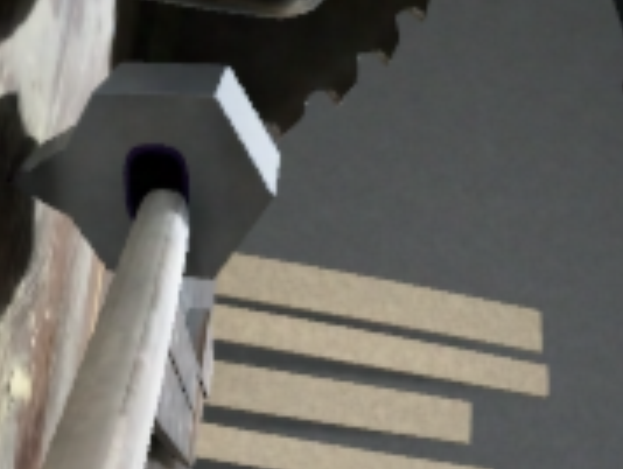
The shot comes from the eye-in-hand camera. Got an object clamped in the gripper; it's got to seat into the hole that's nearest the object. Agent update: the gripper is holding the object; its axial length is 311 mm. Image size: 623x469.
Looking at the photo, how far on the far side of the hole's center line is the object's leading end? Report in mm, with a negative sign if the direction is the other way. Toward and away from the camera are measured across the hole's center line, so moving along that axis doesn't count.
+9
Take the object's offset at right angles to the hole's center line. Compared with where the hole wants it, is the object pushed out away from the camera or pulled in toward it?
Pushed out
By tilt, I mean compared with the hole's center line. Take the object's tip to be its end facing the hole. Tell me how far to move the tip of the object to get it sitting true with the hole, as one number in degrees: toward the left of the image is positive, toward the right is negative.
-3°
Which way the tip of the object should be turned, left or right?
It should be turned to the right.
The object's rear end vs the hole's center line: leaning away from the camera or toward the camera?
Toward
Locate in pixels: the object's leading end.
x=165, y=222
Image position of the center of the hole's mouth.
x=156, y=189
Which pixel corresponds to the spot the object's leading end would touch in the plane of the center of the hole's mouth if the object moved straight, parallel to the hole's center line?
x=166, y=219
